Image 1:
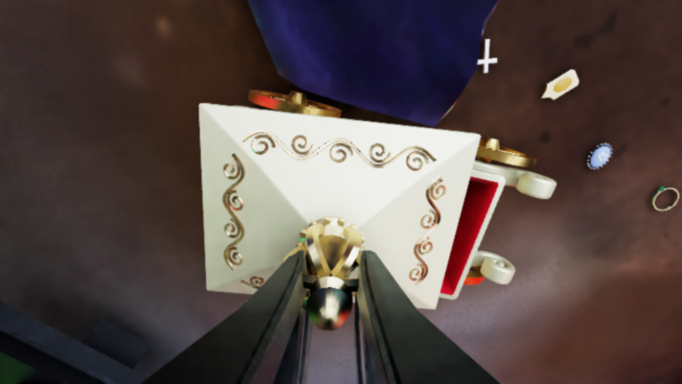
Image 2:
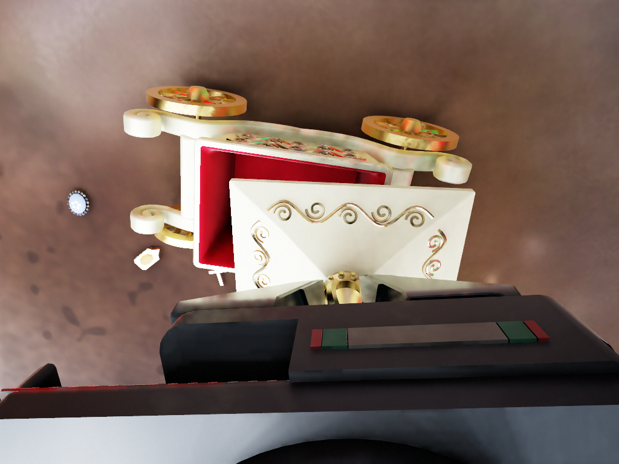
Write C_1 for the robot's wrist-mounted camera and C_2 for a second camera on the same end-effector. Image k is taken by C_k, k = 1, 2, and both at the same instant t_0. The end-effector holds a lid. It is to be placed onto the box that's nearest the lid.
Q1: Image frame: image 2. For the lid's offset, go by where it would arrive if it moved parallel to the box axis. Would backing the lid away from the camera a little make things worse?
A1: Yes
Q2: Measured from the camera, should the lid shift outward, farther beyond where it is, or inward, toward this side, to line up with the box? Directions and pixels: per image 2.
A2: Inward
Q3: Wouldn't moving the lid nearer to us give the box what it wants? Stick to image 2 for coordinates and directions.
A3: Yes
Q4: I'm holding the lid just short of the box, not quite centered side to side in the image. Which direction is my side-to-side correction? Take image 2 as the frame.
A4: Leftward.
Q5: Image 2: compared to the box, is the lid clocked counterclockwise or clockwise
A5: counterclockwise
